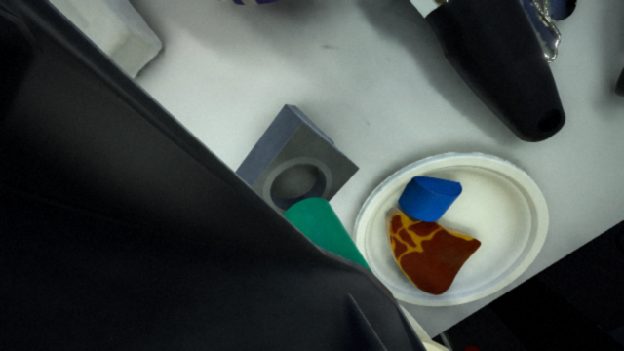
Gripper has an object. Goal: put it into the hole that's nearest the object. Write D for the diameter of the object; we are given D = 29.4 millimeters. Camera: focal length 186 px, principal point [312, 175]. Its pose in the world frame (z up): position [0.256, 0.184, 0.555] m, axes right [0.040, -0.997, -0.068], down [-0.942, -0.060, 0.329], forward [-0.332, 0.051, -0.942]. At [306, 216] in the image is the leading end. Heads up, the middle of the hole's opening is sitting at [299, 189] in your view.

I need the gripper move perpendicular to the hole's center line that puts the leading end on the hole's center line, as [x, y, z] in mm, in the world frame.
[12.8, 1.0, 3.6]
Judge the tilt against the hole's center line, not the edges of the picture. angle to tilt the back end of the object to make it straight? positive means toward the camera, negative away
+6.2°
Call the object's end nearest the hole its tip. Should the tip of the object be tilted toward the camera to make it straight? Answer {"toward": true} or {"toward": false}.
{"toward": false}
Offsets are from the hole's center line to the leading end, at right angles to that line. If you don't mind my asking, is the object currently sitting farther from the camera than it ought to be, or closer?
farther
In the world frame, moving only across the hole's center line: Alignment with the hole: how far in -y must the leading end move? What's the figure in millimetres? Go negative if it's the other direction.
-1.0
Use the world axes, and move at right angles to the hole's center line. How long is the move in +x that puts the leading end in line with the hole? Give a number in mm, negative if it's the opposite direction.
+12.8
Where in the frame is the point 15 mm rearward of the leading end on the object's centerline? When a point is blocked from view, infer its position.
[316, 239]
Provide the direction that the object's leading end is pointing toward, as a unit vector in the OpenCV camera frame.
[-0.37, -0.59, 0.71]
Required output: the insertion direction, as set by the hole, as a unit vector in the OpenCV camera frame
[-0.34, -0.52, 0.78]
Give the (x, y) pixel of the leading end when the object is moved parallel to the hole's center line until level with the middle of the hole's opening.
[301, 206]
